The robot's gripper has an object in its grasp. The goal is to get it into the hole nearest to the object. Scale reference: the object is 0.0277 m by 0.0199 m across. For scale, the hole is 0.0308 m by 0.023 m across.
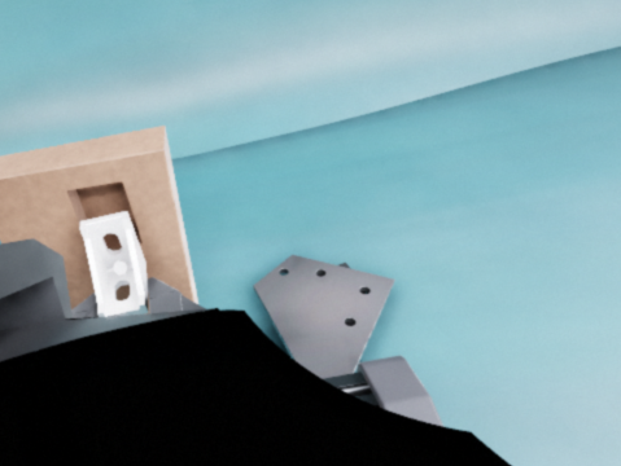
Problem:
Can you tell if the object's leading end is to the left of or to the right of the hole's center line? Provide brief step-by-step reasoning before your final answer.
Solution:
Leading end at x=113, y=243, hole at x=105, y=218
Gap along the axis ≈ 6.6 mm
Pushed straight in, it lands at x=115, y=232
Its miss has a component of 11.7 px to the right
Scale that way ≈ 2.5 px/mm
Offset = 11.7 / 2.5 = 4.7 mm
Answer: right
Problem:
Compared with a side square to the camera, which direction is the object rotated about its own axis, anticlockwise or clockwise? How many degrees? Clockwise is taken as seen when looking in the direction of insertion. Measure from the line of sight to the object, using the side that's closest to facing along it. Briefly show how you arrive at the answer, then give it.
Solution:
Across its leading end, its midline runs from x=90, y=248 to x=138, y=238
Square to the camera, that would run from x=88, y=243 to x=138, y=243
So it's rolled about 17° anticlockwise
Answer: anticlockwise, 17 deg
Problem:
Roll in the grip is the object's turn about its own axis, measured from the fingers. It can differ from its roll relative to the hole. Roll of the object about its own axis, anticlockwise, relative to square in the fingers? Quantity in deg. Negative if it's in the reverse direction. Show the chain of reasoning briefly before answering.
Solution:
Across its leading end, its midline runs from x=90, y=248 to x=138, y=238
Square in the fingers, that would run from x=90, y=249 to x=137, y=237
So it's rolled about 2° clockwise
Answer: -2
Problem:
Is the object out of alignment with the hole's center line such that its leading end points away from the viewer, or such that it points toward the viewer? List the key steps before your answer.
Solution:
Leading end at x=113, y=243
20 mm back along its center line: x=113, y=278
If it were straight, that would be at x=108, y=280
The difference has a component of 2.4 px toward the viewer
At about 1.84 px/mm, that's 2.4 / 1.84 = 1.3 mm
Its tail end leans asin(1.3 / 20) = 4° that way, so its leading end points away from the viewer
Answer: away
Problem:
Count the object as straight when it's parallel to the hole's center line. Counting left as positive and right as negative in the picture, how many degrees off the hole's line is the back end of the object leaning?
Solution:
-5°
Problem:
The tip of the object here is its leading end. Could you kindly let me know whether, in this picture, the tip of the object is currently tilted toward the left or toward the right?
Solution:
The tip is tilted toward the left.
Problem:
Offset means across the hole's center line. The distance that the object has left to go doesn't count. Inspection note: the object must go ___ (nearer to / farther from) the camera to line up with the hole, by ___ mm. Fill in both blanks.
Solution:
Nearer to, 6.3 mm
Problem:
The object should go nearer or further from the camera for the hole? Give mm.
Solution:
Nearer, 6.3 mm.
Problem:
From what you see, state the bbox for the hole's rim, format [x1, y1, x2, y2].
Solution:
[65, 181, 142, 250]
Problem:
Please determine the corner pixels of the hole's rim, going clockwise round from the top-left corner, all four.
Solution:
x=65, y=190, x=124, y=181, x=142, y=243, x=90, y=250
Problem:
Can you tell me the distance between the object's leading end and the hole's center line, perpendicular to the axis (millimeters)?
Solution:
7.8 mm
